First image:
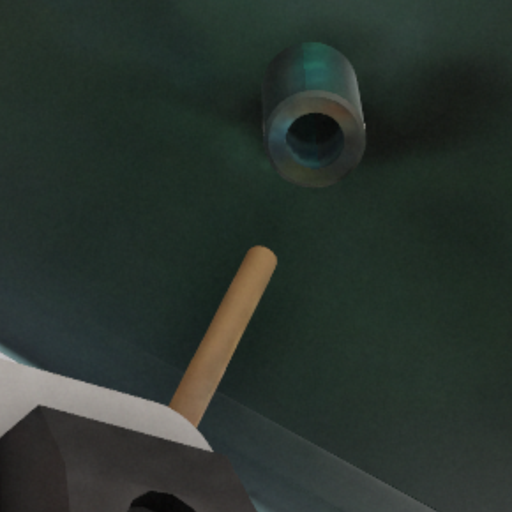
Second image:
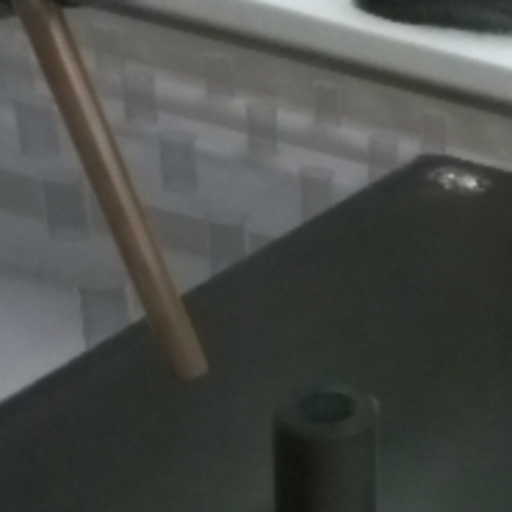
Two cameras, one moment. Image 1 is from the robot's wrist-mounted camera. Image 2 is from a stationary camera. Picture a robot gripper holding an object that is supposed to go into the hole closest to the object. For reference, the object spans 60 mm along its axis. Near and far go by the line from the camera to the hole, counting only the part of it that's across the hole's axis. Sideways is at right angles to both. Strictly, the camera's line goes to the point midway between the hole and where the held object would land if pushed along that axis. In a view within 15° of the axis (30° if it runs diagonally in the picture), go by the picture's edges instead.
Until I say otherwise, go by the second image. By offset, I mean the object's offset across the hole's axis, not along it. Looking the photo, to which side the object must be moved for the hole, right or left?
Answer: Right

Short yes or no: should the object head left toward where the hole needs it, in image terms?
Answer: No

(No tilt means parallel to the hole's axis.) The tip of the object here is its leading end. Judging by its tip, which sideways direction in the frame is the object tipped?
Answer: Right

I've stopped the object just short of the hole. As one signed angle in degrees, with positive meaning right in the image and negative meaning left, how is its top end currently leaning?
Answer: -15°

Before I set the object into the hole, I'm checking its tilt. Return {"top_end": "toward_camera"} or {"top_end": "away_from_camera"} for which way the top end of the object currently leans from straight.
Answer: {"top_end": "away_from_camera"}

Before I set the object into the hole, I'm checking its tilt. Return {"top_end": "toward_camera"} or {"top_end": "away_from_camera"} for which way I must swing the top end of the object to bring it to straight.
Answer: {"top_end": "toward_camera"}

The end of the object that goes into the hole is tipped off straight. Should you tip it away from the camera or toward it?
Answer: away
